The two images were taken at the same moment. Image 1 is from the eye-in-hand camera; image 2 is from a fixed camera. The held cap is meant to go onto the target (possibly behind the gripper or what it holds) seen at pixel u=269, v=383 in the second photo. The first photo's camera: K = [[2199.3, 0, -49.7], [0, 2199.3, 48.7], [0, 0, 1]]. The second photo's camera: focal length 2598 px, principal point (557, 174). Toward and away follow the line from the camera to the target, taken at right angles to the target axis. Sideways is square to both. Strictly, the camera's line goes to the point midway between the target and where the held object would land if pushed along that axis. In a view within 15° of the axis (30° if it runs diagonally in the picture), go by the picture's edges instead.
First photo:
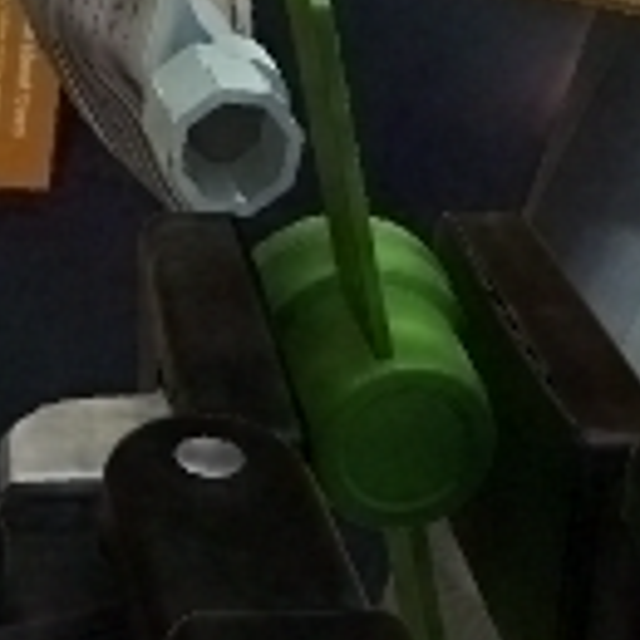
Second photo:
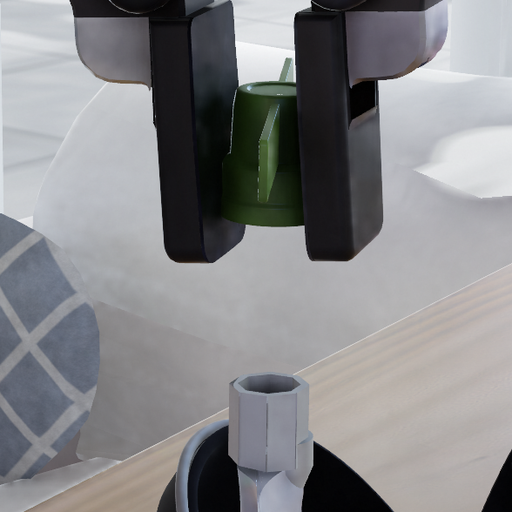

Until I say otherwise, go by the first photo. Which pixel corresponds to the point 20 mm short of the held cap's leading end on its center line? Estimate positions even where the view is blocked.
(409, 452)
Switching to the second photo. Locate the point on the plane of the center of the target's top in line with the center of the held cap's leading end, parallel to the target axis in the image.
(274, 389)
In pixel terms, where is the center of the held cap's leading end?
(276, 214)
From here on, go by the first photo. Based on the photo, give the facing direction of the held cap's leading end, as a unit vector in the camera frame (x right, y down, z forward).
[-0.10, -0.33, 0.94]
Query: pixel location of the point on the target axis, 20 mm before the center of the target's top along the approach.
(287, 245)
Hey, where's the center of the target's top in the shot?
(234, 153)
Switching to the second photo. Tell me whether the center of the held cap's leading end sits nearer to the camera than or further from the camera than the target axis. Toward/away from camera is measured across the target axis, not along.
nearer
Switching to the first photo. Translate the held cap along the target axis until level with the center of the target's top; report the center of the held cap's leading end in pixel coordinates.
(251, 179)
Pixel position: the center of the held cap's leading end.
(331, 320)
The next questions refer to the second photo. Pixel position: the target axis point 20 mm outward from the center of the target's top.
(270, 261)
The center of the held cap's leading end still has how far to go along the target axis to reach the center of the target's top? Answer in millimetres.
28.3 mm
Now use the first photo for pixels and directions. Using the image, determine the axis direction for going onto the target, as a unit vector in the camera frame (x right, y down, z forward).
[-0.09, -0.32, 0.94]
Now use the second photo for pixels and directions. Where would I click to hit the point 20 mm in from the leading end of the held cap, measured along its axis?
(279, 87)
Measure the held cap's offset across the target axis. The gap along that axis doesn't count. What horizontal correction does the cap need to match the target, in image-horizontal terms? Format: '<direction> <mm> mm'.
left 0.8 mm
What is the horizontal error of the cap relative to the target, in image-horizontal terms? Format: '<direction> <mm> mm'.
right 0.8 mm
